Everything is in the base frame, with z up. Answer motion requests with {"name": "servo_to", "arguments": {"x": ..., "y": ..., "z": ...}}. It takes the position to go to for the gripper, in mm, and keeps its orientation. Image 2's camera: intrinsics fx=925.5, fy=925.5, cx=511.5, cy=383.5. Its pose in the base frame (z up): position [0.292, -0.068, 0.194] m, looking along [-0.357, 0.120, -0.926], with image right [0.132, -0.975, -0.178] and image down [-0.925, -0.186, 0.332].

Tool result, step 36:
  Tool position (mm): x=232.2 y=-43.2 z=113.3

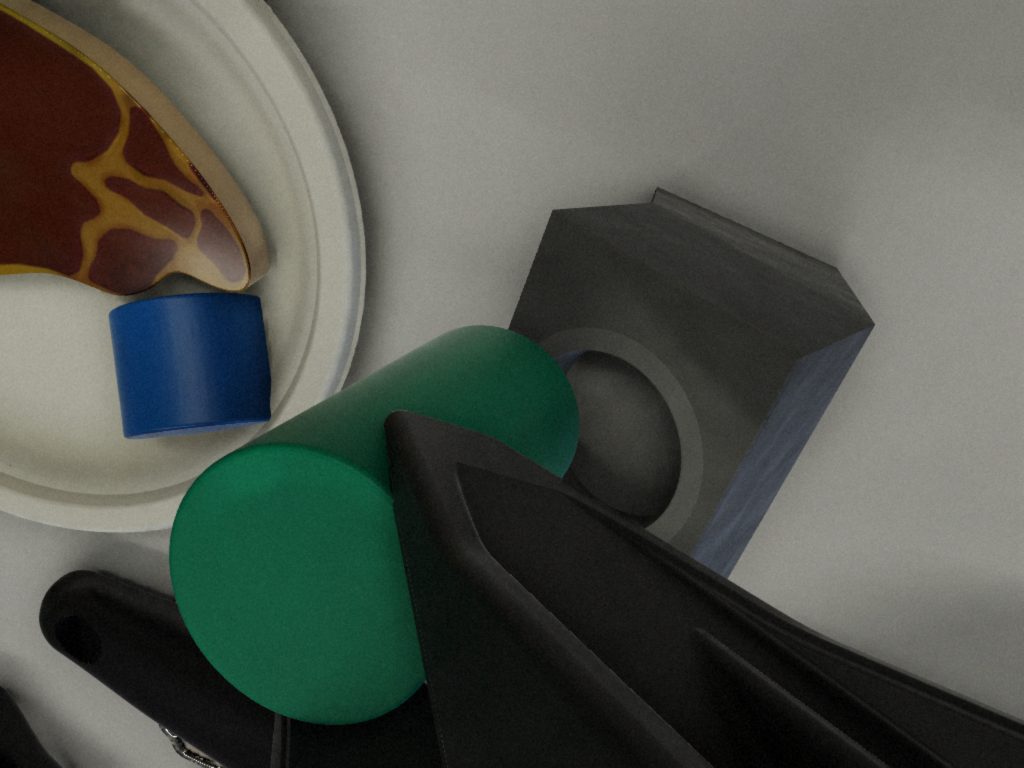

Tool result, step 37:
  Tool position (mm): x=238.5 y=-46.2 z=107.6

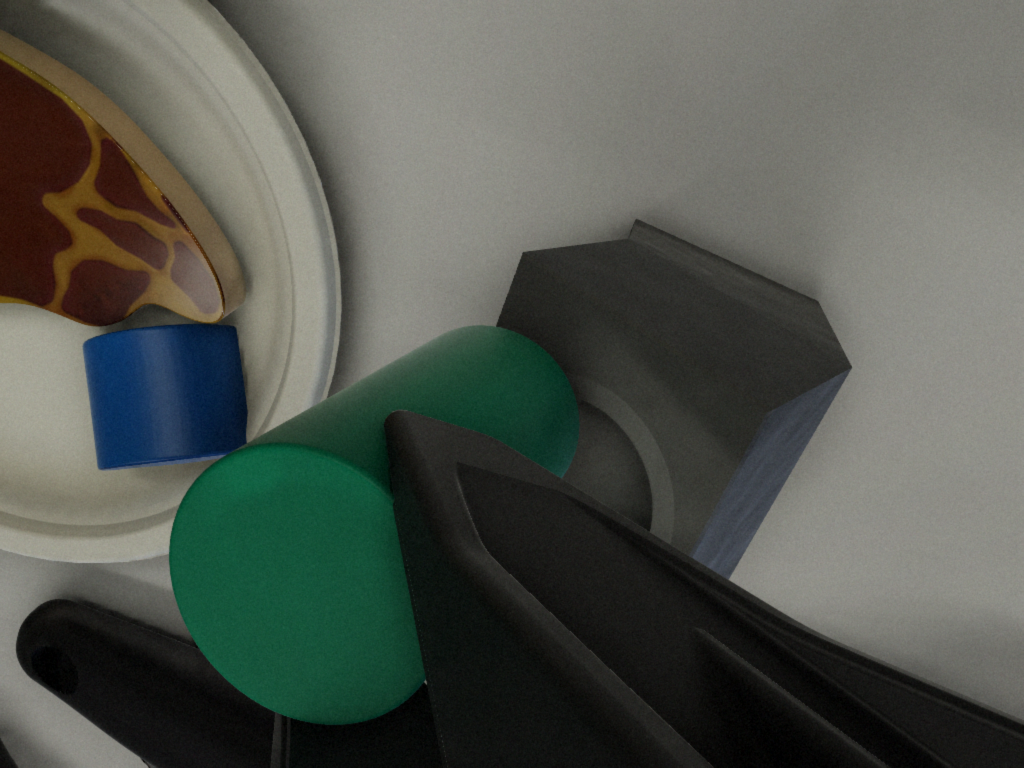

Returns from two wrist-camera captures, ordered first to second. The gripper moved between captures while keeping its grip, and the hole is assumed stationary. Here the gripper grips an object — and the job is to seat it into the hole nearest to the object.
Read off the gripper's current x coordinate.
238.5 mm
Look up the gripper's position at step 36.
x=232.2 y=-43.2 z=113.3
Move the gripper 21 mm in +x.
{"name": "servo_to", "arguments": {"x": 259.5, "y": -46.2, "z": 107.6}}
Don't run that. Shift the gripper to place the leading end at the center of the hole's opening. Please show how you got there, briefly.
Now at x=238.5 y=-46.2 z=107.6
Move by x=-11.2 y=-13.8 z=-3.3
x: 238.5 - 11.2 = 227.3
y: -46.2 - 13.8 = -60.0
z: 107.6 - 3.3 = 104.3
=> {"name": "servo_to", "arguments": {"x": 227.3, "y": -60.0, "z": 104.3}}
